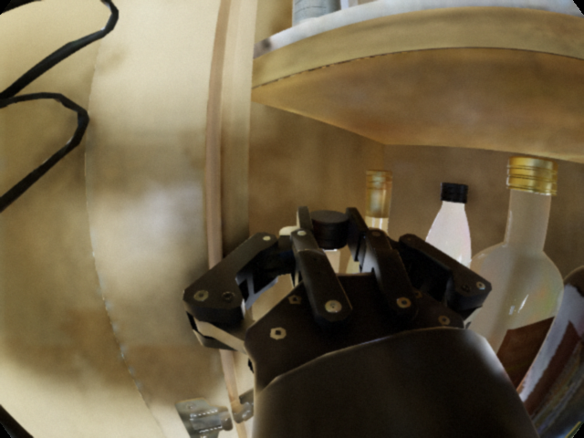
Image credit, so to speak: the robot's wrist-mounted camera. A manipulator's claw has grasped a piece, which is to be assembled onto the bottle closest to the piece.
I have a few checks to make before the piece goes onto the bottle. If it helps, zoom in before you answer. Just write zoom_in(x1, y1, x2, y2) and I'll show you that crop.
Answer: zoom_in(260, 190, 360, 290)
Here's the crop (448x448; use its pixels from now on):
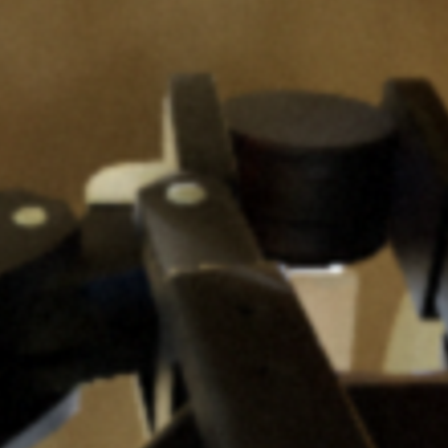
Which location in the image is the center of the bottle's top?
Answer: [278, 273]
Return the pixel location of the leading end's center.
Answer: [295, 229]
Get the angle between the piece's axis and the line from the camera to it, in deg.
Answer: 67°
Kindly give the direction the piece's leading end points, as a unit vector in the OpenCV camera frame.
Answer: [-0.02, 0.95, 0.32]
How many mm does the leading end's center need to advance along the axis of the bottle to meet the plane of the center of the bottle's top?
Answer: 6.7 mm
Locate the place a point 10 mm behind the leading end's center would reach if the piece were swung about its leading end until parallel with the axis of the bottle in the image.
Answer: [298, 167]
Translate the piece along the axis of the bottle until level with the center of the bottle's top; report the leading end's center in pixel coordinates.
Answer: [292, 269]
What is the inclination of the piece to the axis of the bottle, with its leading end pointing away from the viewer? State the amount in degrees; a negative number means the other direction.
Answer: 8
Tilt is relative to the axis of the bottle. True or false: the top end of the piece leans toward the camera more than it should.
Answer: True
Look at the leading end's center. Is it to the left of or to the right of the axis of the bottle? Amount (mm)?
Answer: right, 2.2 mm
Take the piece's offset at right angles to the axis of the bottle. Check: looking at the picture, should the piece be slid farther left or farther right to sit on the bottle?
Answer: Farther left
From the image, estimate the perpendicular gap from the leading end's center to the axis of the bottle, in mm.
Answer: 3.3 mm
